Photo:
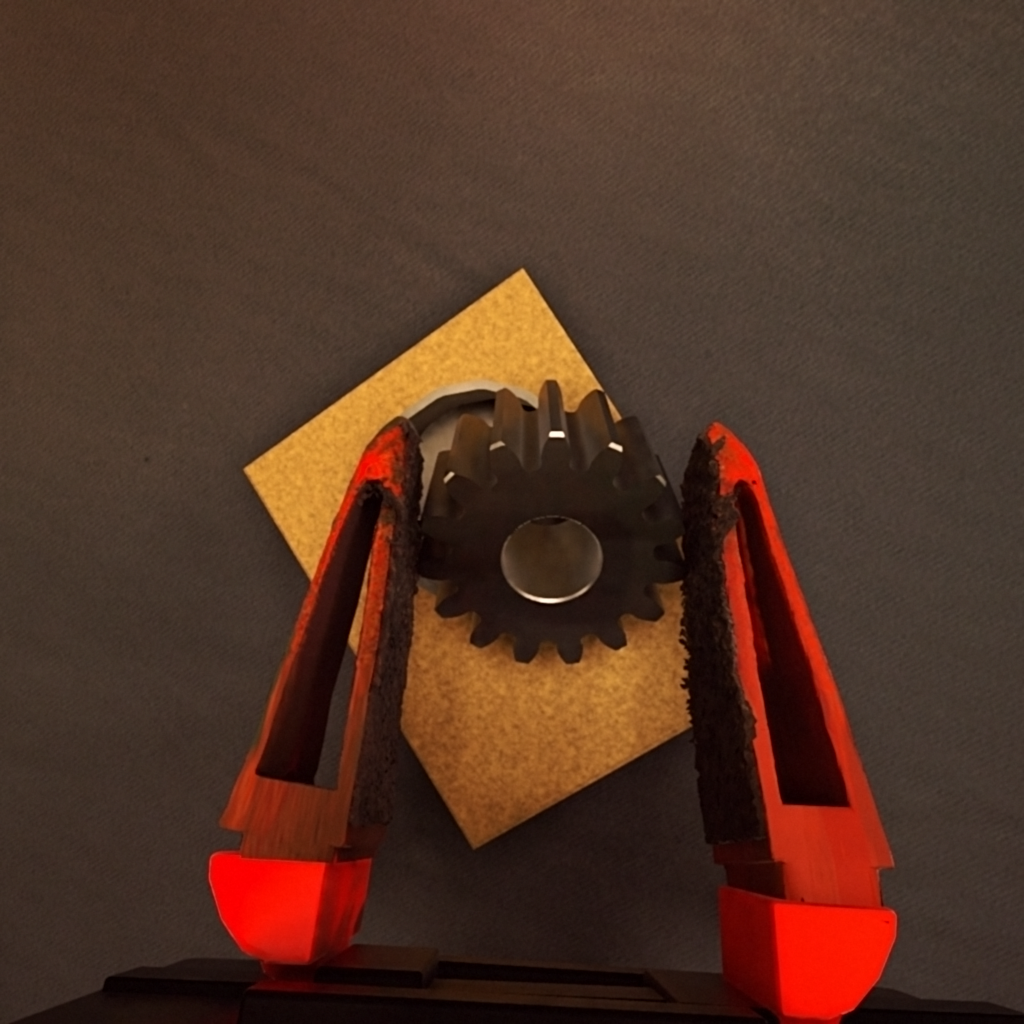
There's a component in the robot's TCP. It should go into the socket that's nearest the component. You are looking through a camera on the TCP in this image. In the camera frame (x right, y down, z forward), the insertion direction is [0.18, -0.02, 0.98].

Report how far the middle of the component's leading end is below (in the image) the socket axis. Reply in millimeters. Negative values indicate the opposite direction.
-0.8
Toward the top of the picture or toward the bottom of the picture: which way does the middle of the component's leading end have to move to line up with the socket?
Down
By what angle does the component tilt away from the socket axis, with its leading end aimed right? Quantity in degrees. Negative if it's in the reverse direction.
-8
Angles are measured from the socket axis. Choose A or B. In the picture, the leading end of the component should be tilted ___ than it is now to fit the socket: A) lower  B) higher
A
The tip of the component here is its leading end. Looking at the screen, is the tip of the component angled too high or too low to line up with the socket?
Too high
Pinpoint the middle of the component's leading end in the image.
(547, 489)
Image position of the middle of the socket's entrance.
(476, 493)
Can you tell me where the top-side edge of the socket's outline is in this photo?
(476, 388)
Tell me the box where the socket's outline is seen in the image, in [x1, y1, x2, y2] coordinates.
[379, 390, 579, 596]
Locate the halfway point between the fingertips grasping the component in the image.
(551, 464)
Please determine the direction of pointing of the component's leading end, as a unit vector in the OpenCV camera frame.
[0.02, -0.47, 0.88]
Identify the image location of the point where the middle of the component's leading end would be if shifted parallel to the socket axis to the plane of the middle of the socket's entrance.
(555, 489)
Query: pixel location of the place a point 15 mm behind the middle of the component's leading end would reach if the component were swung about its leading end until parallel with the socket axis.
(535, 488)
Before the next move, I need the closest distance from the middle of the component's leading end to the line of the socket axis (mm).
16.6
